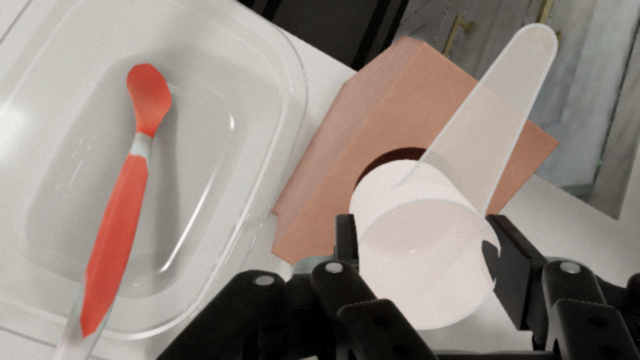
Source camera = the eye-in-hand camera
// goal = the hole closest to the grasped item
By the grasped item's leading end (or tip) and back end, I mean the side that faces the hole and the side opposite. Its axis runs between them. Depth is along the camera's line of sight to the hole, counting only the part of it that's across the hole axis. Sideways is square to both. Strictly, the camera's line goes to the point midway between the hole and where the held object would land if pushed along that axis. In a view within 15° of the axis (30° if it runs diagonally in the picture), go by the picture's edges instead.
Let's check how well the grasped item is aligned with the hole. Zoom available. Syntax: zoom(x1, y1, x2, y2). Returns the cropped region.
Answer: zoom(310, 80, 520, 290)
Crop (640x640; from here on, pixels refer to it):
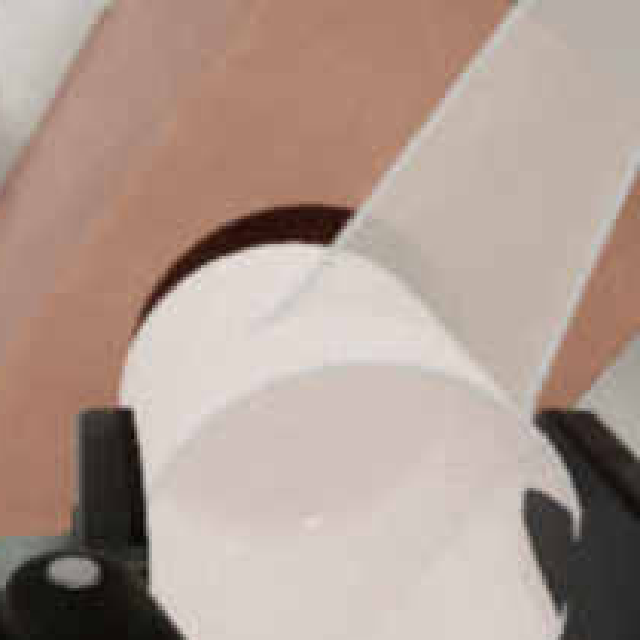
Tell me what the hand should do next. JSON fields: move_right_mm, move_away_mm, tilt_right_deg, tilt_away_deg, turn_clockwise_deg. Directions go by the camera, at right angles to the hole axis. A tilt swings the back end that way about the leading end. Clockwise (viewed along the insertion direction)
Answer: {"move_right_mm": 3.6, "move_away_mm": -0.6, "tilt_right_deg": 0, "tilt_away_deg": 0, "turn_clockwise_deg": 0}
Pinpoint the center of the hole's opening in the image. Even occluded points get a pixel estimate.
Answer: [298, 368]
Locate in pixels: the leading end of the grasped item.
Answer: [280, 391]
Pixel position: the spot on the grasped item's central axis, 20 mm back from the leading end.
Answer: [306, 455]
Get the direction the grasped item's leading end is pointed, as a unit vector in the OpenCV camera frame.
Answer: [0.00, -0.34, 0.94]
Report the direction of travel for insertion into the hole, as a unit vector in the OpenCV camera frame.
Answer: [0.00, -0.33, 0.94]
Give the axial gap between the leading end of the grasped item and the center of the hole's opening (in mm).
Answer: 3.0
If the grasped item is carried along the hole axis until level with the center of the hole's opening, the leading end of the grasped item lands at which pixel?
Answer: [276, 383]
